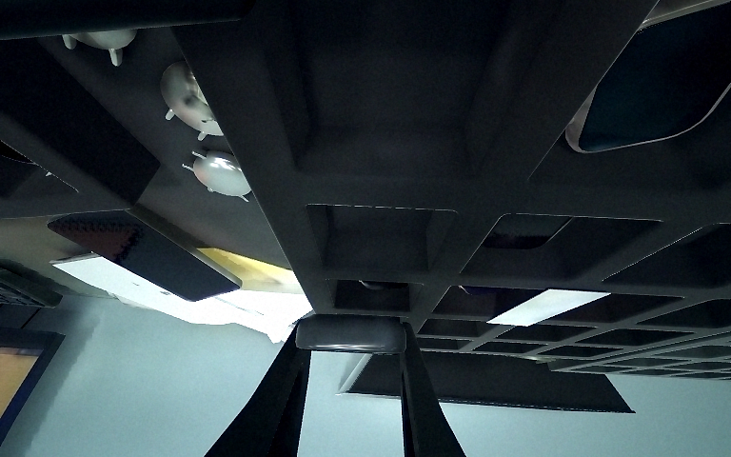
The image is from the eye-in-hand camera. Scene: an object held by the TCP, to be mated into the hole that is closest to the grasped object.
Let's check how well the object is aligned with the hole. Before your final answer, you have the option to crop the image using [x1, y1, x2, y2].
[190, 100, 520, 430]
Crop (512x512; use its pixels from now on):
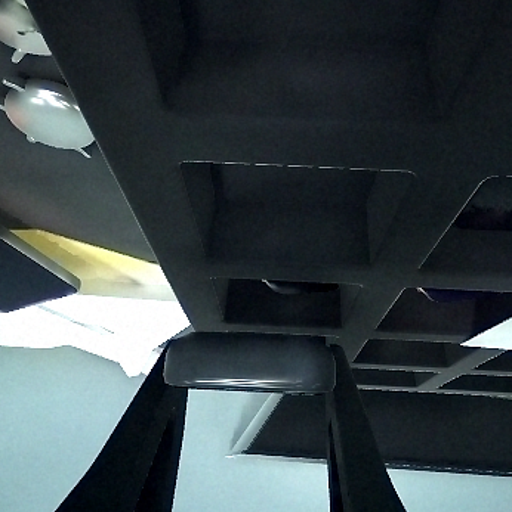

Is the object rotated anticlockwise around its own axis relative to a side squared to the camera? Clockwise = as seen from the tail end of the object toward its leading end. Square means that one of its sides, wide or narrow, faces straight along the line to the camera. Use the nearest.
yes

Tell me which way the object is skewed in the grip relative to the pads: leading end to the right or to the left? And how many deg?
0°

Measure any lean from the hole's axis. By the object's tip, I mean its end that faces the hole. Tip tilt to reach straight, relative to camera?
10° away from the camera.

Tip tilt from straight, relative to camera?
10° toward the camera.

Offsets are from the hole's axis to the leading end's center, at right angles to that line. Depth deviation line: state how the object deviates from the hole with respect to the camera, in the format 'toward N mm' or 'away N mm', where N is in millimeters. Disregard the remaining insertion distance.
toward 5 mm

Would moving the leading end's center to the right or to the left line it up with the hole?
right

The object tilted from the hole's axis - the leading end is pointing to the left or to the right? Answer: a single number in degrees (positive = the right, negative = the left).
-1

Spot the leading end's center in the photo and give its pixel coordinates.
[256, 339]

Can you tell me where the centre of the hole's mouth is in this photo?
[290, 226]

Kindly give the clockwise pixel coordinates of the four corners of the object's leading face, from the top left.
[170, 328], [328, 335], [317, 347], [206, 342]

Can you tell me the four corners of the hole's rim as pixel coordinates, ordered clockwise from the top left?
[174, 161], [420, 173], [371, 270], [204, 261]

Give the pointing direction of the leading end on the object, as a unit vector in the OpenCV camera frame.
[0.04, -0.92, 0.39]

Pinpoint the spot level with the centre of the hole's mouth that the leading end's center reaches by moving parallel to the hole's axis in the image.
[265, 217]
